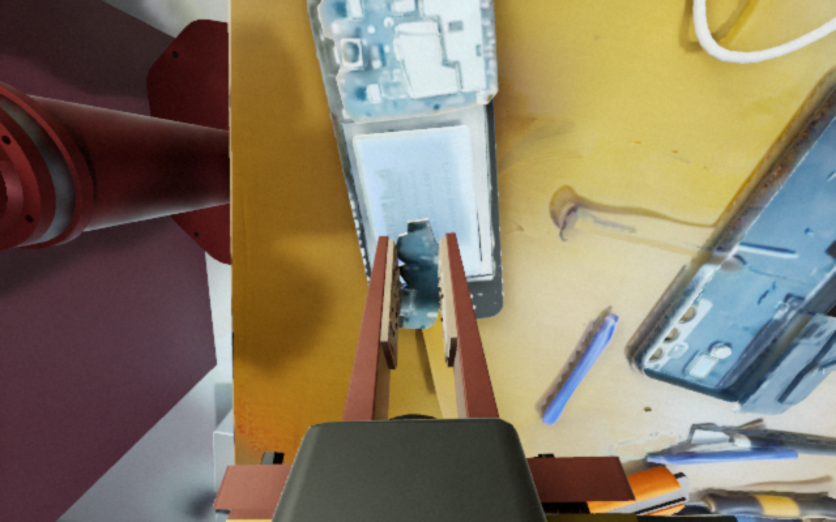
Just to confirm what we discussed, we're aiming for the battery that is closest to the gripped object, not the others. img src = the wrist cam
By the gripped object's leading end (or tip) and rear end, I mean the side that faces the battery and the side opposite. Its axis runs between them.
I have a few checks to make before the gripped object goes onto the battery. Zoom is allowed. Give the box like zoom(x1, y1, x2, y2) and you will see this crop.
zoom(80, 0, 520, 440)
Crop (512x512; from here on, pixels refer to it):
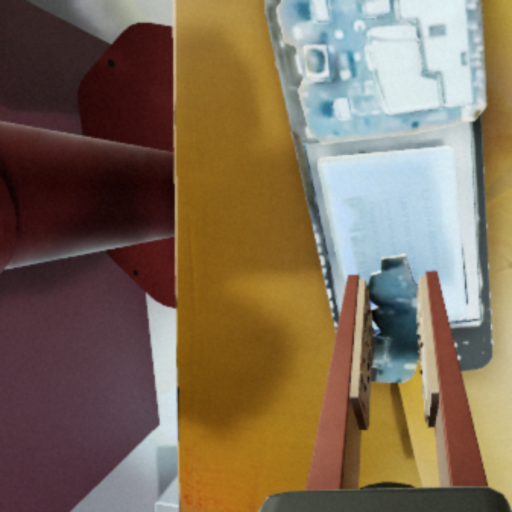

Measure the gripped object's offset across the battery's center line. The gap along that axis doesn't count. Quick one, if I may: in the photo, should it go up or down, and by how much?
Up, 22.8 mm

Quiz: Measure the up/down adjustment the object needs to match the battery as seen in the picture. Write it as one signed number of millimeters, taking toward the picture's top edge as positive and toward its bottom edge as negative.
+22.8 mm

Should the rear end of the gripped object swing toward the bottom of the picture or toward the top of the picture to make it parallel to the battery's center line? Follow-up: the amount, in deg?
Up, 1 degree

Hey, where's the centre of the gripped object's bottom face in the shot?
[398, 321]

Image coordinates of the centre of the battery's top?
[397, 245]

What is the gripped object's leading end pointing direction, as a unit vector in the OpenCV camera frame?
[0.01, -0.35, 0.94]
